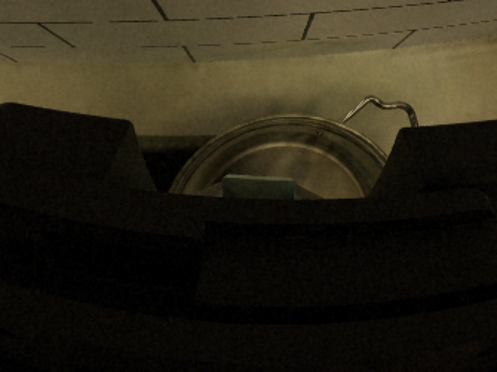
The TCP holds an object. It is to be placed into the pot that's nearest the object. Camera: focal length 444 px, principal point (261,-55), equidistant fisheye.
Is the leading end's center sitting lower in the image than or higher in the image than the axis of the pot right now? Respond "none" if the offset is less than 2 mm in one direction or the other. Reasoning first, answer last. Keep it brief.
Leading end at (257,206), pot at (289,235)
Gap along the axis ≈ 7.4 mm
Pushed straight in, it lands at (257,203)
Its miss has a component of 32.6 px up in the image
Scale that way ≈ 2.41 px/mm
Offset = 32.6 / 2.41 = 13.5 mm
=> Higher

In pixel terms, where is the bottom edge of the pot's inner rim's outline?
(289,342)

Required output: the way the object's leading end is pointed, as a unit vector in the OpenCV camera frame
[-0.01, 0.45, 0.90]
